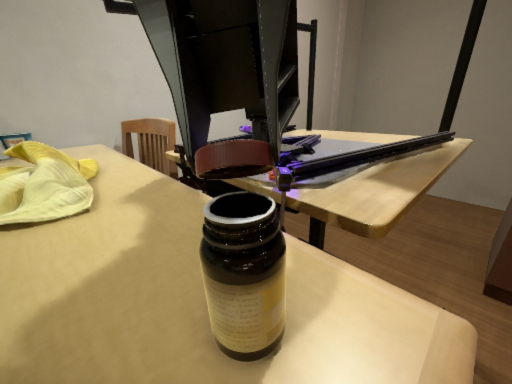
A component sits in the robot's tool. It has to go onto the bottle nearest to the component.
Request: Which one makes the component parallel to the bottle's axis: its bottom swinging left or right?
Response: Left
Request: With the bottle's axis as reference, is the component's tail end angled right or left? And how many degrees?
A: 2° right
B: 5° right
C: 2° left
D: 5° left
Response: C
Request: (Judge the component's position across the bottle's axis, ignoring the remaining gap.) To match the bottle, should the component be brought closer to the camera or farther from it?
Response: Closer
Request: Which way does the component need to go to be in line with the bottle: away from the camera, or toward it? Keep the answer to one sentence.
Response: It needs to go toward the camera.
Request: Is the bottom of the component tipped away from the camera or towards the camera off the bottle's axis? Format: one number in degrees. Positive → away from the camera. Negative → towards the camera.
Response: -26
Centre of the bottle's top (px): (239, 204)
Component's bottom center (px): (236, 173)
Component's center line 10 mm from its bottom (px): (234, 154)
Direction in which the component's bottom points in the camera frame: [0.12, 0.99, -0.06]
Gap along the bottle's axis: 13.7 mm
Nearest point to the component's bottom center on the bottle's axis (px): (237, 178)
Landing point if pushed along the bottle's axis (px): (238, 197)
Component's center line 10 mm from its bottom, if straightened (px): (234, 154)
